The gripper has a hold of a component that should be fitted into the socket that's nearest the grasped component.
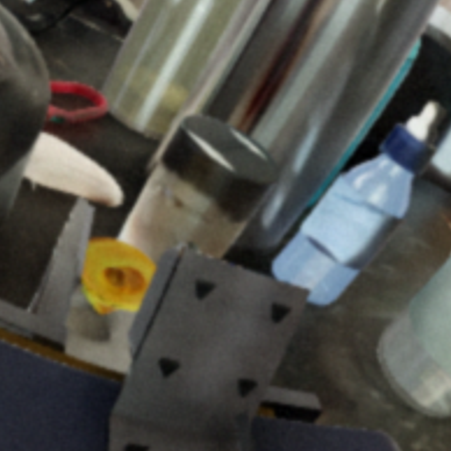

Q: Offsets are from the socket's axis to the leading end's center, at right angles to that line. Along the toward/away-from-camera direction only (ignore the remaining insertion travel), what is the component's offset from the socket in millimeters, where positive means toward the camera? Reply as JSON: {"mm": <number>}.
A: {"mm": 5.1}
